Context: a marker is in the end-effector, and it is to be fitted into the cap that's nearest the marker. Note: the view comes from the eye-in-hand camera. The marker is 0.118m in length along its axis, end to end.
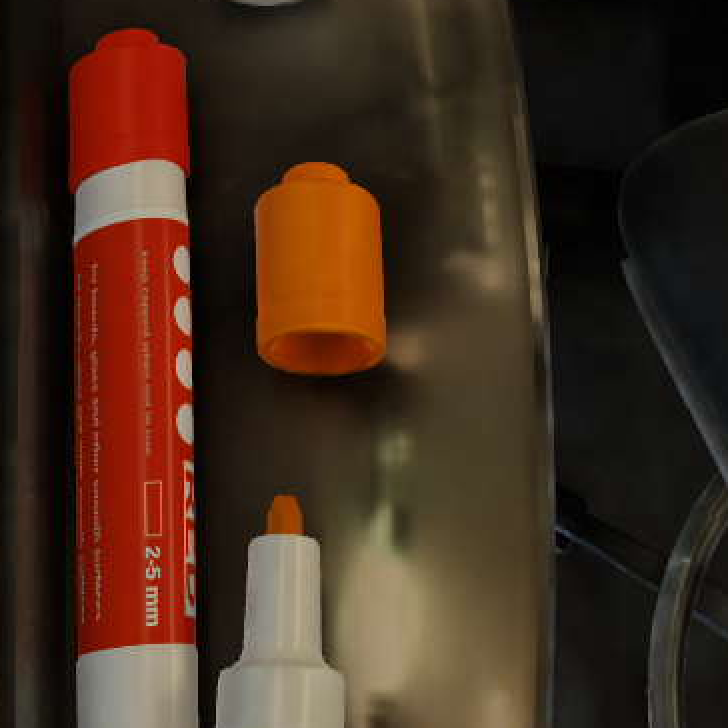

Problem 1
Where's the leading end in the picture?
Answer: (285, 496)

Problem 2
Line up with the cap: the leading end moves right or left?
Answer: Right

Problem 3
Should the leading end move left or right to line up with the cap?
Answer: Right

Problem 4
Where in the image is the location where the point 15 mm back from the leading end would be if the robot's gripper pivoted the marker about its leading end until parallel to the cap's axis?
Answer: (286, 603)

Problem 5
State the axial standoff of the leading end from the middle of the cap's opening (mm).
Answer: 23.1

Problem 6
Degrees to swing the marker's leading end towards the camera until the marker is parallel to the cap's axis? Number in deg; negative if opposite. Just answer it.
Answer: 0

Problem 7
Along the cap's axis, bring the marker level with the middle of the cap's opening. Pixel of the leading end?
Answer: (280, 344)

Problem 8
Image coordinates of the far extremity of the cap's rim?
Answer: (322, 371)

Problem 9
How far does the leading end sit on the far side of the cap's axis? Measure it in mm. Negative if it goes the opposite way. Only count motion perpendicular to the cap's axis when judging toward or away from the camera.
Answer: -3.1

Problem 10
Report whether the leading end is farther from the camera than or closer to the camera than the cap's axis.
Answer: Closer

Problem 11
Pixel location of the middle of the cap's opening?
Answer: (322, 352)

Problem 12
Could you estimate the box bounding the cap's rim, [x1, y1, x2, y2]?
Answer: [272, 333, 372, 371]
